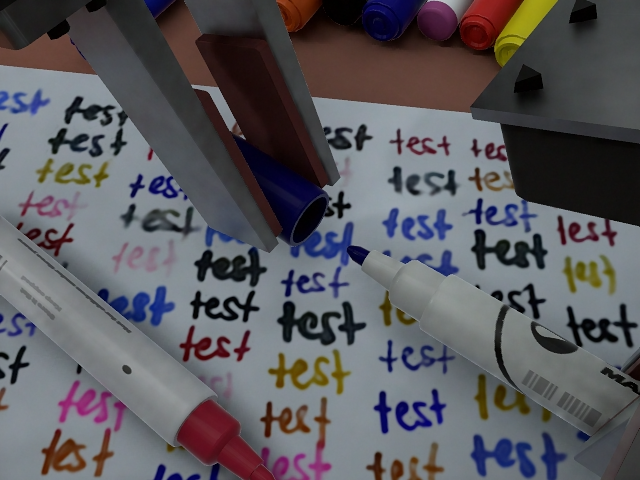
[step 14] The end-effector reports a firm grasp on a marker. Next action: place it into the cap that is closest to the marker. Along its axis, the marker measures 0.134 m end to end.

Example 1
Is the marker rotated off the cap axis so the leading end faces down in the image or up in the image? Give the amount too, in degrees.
Down, 3 deg

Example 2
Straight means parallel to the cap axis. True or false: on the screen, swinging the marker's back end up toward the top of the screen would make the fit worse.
True

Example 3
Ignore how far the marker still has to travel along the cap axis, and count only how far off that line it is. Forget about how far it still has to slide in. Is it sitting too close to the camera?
No

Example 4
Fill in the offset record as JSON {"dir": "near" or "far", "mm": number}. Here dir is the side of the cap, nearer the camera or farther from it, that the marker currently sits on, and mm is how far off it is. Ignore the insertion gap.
{"dir": "far", "mm": 9.3}

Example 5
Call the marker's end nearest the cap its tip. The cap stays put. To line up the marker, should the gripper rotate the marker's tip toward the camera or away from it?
Rotate the tip 2° toward the camera.

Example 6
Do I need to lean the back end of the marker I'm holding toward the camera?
No.

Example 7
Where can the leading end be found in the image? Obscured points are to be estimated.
(346, 247)

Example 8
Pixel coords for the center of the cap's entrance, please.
(310, 220)

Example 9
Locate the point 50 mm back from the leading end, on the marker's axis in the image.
(521, 352)

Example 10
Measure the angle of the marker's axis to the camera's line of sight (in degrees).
72 deg

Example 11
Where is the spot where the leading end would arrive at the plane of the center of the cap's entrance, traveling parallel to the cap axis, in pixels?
(318, 228)

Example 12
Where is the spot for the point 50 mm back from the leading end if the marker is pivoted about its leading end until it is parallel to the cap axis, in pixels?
(515, 361)
